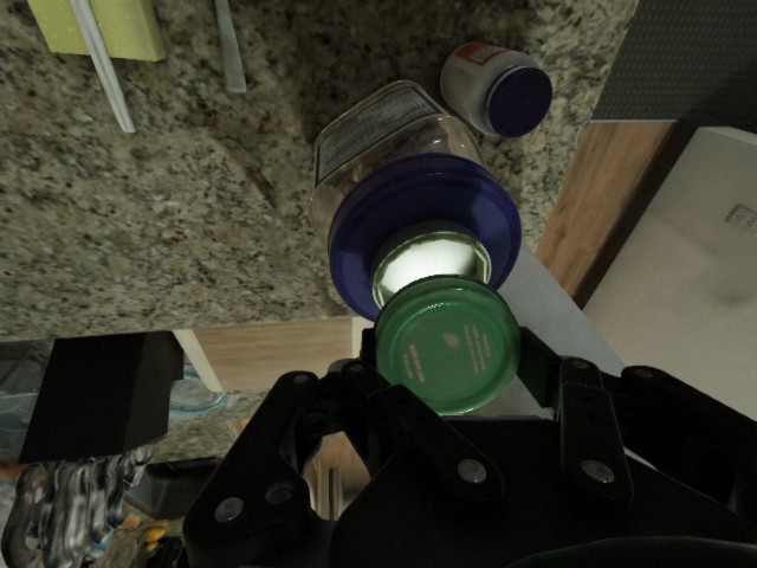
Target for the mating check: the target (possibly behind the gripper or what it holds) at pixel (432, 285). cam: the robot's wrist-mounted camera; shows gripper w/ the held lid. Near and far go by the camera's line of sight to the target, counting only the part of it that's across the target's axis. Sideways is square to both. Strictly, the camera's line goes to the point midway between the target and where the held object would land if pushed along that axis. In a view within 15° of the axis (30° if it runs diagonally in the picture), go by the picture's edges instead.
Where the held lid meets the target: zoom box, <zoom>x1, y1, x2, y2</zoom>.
<zoom>280, 170, 540, 430</zoom>
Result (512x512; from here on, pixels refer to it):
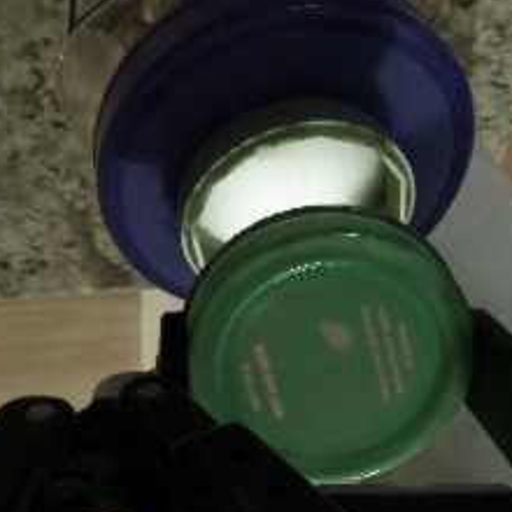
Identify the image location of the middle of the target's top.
(299, 226)
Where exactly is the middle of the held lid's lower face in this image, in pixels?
(319, 337)
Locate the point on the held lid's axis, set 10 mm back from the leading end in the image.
(327, 357)
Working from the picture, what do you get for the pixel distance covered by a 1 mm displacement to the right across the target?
3.6
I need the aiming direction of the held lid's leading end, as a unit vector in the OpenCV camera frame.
[0.00, -0.33, 0.94]
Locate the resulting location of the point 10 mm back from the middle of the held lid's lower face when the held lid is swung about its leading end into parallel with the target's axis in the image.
(330, 369)
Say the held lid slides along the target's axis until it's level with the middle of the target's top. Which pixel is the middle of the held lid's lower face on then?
(290, 254)
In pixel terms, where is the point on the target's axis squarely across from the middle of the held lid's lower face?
(330, 309)
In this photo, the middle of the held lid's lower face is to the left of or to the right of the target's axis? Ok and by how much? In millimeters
Left, 5.0 mm
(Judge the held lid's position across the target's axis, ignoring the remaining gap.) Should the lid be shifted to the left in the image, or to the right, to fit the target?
It should be shifted to the right.
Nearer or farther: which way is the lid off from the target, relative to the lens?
Farther
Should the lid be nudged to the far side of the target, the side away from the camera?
No
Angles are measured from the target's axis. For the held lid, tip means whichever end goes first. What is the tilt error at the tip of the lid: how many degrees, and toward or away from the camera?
23° away from the camera
